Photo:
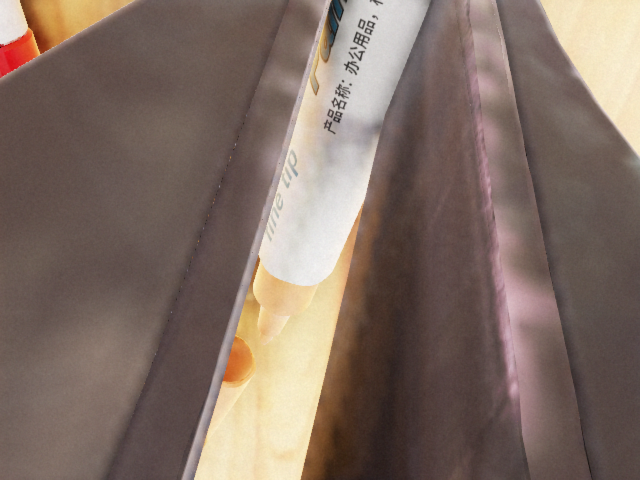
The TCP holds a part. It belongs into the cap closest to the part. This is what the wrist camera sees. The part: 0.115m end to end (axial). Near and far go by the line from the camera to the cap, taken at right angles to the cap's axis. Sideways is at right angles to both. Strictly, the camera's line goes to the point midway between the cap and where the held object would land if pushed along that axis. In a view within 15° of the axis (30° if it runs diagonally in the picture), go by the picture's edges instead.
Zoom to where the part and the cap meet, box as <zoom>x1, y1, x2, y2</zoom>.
<zoom>130, 180, 380, 430</zoom>
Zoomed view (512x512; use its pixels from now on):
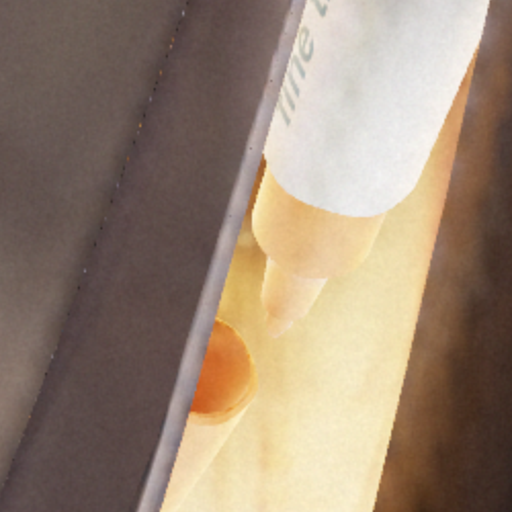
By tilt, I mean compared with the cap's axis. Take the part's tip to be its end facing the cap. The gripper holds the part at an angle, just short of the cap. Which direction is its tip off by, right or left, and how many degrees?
Right, 8 degrees
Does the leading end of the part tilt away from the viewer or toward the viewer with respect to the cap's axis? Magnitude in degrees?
away, 6°
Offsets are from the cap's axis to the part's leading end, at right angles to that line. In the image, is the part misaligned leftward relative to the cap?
No
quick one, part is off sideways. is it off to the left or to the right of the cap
to the right
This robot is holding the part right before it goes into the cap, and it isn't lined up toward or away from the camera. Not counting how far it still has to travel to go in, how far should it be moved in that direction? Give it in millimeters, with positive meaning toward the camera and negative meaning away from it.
+3.6 mm
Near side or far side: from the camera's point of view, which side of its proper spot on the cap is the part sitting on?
Far side
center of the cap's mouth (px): [194, 361]
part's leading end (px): [273, 332]
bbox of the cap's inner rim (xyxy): [135, 311, 250, 414]
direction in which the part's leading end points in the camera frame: [-0.27, 0.68, 0.69]
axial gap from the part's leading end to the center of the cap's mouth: 4.7 mm
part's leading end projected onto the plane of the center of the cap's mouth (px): [254, 362]
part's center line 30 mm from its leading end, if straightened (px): [421, 105]
